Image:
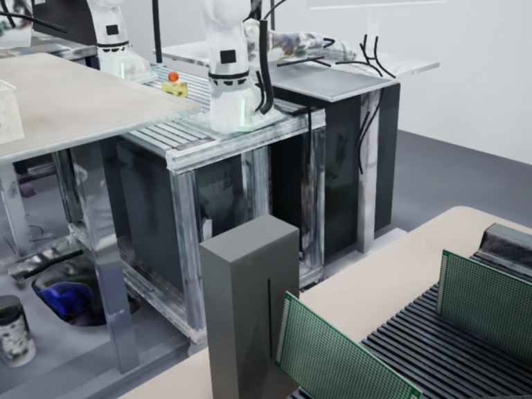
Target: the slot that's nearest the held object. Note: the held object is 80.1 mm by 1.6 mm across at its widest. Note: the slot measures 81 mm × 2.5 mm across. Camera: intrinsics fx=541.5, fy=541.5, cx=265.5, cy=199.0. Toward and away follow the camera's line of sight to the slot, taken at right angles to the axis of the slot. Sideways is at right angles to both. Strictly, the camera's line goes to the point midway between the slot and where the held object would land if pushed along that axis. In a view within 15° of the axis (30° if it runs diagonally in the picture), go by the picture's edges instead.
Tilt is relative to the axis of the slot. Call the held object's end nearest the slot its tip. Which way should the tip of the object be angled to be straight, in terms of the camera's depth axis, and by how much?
Away from the camera, 8°

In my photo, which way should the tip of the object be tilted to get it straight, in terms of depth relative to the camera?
Away from the camera

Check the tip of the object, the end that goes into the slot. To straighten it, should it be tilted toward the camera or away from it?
Away from it

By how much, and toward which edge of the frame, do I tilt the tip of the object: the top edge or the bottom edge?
5° toward the bottom edge

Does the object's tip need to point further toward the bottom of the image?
Yes
